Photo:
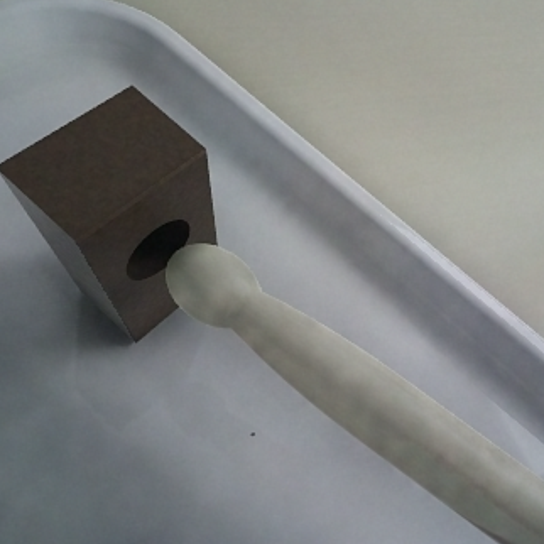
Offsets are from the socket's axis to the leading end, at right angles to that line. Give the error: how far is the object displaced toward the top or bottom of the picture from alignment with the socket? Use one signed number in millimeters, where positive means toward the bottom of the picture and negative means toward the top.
-1.0 mm

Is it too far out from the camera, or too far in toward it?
Too far in toward the camera, 2.1 mm.

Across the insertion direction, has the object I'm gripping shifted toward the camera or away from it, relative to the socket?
It has shifted toward the camera.

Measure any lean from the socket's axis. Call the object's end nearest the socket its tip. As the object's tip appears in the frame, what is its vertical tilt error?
Tip tilted down

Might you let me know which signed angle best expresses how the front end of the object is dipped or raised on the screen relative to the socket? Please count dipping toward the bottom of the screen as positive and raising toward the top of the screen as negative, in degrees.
+6°

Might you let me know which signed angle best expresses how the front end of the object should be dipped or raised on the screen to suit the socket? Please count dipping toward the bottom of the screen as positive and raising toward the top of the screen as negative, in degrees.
-6°
